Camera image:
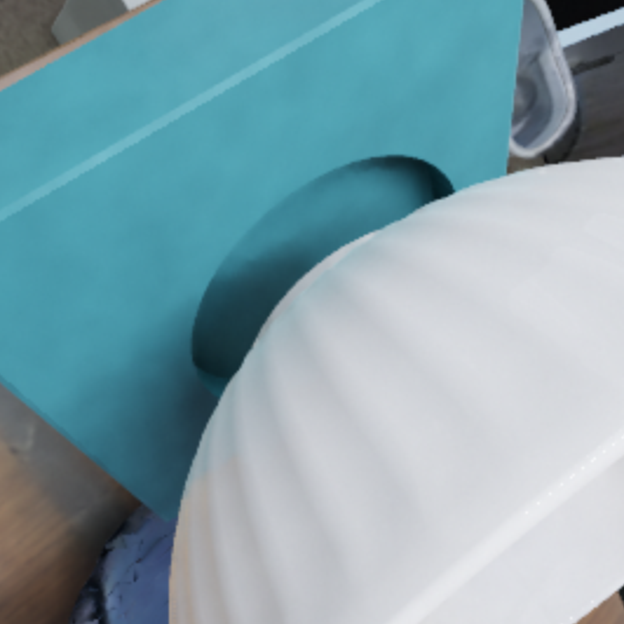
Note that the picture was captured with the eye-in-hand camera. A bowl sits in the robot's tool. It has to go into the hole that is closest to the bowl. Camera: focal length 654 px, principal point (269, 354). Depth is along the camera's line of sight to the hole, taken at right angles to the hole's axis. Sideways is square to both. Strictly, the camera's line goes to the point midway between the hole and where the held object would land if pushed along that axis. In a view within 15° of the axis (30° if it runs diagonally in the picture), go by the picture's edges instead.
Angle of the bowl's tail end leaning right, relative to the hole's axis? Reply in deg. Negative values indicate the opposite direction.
+1
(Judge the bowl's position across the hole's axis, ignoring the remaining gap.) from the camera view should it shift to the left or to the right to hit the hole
to the right
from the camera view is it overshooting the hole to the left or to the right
to the left
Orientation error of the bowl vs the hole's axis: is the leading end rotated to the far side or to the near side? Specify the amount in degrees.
Far side, 1 deg
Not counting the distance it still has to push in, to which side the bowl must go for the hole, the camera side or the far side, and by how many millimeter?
To the far side, 13.7 mm.
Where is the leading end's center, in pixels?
(356, 333)
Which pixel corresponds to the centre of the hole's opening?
(333, 297)
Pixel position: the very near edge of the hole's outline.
(262, 215)
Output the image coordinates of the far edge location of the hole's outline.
(380, 352)
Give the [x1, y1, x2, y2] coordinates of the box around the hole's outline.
[191, 155, 459, 406]
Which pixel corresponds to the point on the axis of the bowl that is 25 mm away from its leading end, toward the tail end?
(428, 412)
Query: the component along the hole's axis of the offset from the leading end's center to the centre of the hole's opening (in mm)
20.4 mm
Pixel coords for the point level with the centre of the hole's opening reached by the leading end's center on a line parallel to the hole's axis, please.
(307, 277)
